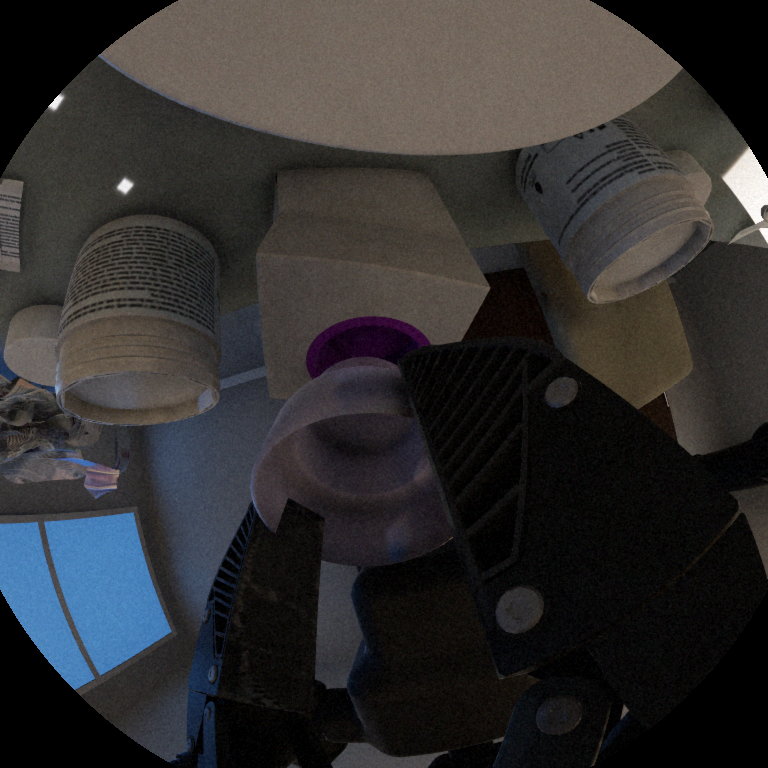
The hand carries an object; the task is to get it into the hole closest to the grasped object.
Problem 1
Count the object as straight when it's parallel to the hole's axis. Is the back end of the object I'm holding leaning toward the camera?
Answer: Yes.

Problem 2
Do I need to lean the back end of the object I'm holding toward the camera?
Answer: No.
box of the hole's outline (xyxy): [316, 325, 423, 395]
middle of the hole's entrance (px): (370, 365)
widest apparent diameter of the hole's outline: 107 px
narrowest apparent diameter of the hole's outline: 70 px
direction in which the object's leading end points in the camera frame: [-0.07, -0.43, 0.90]

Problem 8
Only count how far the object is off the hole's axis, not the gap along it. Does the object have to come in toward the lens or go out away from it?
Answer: in

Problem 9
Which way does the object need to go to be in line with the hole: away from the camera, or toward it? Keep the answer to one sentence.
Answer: It needs to go toward the camera.
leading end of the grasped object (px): (364, 406)
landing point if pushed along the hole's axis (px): (363, 371)
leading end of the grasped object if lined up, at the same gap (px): (372, 400)
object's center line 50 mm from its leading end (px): (367, 494)
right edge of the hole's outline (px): (423, 363)
